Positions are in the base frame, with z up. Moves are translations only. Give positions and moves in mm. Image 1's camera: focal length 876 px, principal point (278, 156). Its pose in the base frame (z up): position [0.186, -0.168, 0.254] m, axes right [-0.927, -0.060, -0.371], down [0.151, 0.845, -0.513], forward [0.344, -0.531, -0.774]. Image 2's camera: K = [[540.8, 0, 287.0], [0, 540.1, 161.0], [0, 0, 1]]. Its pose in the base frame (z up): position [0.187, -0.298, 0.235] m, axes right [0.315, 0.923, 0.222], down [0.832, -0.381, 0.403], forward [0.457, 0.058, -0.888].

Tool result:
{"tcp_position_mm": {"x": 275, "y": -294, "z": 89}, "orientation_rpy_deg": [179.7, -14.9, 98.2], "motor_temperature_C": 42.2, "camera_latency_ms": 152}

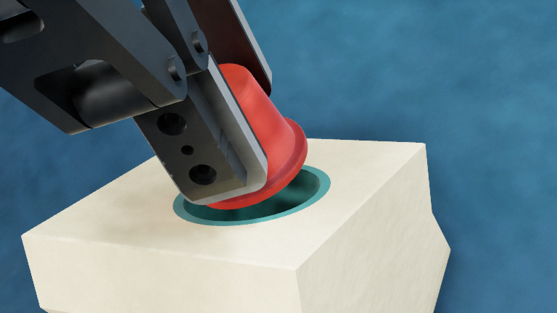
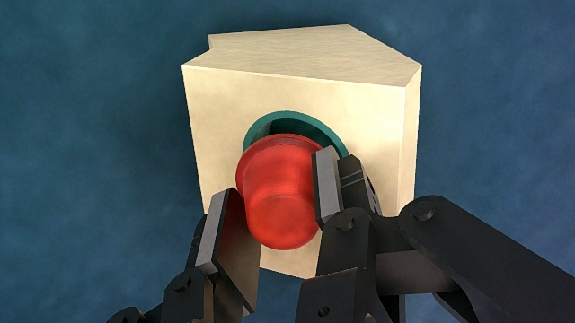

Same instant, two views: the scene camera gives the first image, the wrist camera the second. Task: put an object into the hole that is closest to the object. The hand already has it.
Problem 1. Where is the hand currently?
{"x": 275, "y": -294, "z": 89}
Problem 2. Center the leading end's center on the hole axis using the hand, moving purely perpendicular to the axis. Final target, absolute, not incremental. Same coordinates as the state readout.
{"x": 276, "y": -294, "z": 89}
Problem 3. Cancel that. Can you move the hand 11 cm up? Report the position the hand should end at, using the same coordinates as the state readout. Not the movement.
{"x": 275, "y": -294, "z": 199}
